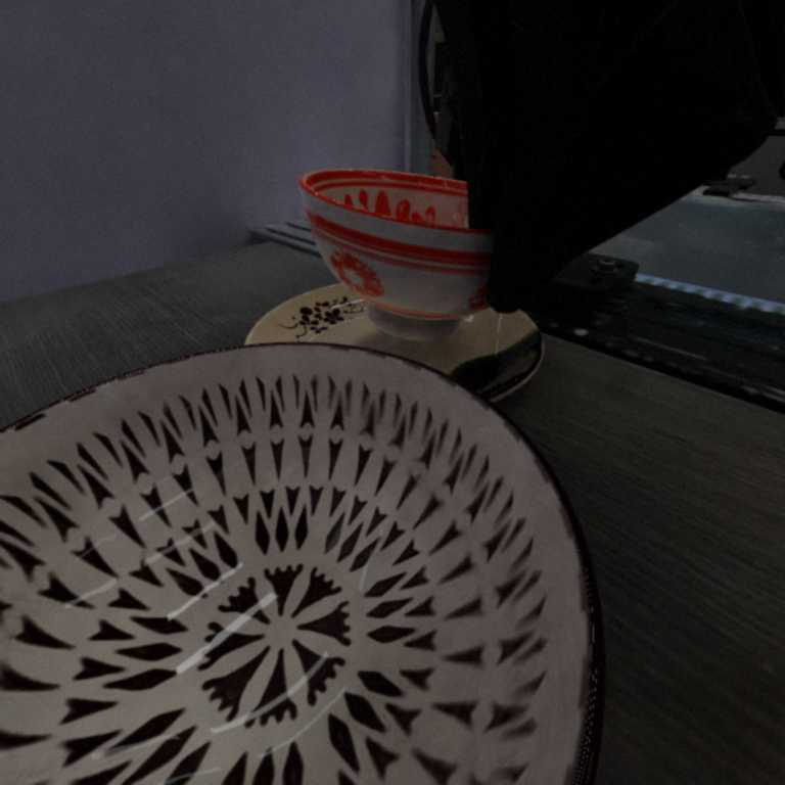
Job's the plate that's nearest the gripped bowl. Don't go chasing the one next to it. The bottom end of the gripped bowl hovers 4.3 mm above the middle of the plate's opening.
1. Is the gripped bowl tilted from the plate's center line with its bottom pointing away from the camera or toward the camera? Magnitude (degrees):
away, 0.5°

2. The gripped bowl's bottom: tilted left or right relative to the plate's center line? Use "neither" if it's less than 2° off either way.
left
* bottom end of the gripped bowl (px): (413, 319)
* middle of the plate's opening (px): (392, 328)
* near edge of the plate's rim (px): (388, 415)
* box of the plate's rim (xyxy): [248, 280, 536, 412]
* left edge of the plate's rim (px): (255, 329)
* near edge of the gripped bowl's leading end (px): (414, 342)
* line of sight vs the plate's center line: 63.7°
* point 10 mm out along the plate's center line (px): (391, 310)
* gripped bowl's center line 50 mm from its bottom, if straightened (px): (414, 216)
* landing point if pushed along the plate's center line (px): (413, 326)
